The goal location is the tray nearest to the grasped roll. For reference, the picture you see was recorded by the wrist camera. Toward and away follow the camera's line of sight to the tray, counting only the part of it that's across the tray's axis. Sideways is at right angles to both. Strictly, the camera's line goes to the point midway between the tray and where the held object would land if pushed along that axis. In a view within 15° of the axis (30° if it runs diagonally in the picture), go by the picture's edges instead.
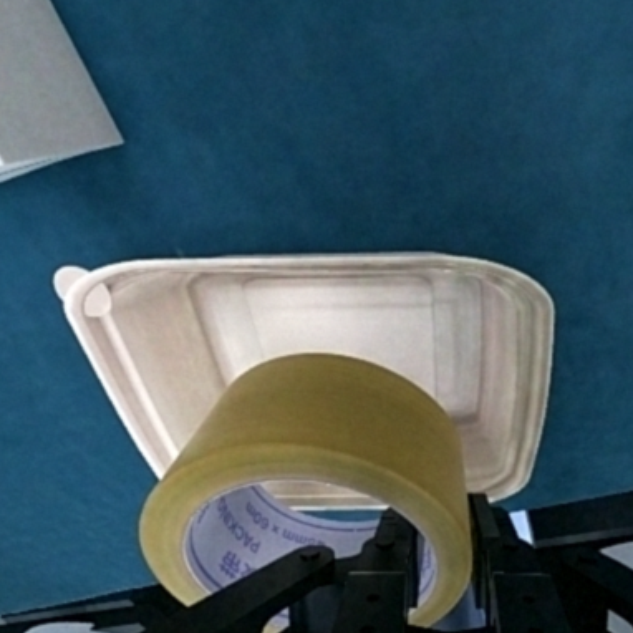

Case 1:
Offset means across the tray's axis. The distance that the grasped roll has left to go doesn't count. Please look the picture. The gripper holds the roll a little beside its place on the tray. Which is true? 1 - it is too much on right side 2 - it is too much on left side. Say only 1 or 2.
1
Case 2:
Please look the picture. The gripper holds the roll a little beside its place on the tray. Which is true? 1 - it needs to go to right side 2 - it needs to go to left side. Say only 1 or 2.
2
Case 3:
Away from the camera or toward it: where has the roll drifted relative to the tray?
Away from it
